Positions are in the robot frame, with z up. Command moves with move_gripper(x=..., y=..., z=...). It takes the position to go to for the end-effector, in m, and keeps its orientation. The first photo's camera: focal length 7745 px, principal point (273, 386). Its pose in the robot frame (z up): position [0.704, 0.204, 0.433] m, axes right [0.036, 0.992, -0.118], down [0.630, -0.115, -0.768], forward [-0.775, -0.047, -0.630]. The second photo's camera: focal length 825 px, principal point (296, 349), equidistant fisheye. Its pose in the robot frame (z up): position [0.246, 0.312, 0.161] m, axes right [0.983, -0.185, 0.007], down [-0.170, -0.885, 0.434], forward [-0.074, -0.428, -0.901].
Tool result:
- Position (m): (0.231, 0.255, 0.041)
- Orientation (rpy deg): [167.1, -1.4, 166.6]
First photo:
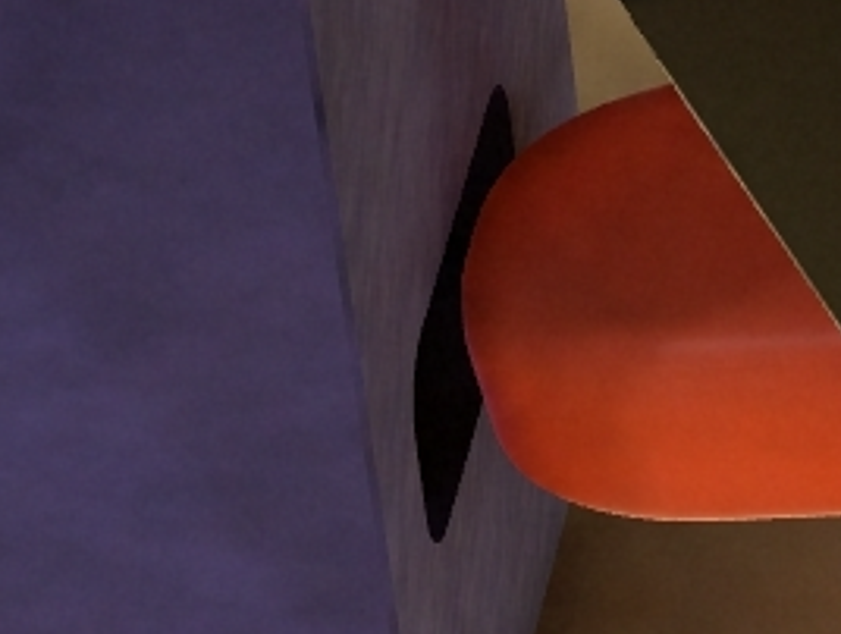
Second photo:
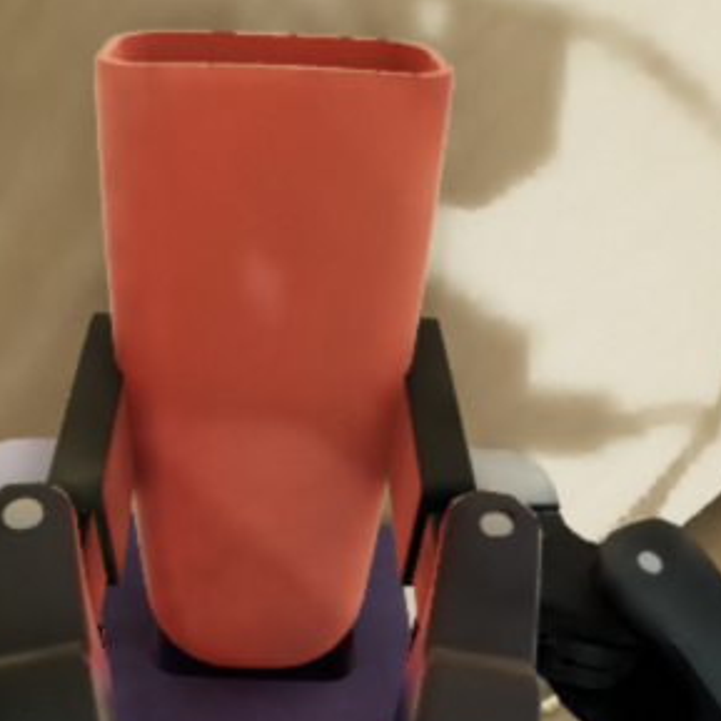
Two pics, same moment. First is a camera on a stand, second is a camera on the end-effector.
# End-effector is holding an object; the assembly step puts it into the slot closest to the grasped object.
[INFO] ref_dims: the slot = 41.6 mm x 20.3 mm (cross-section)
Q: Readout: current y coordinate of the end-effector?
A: 0.255
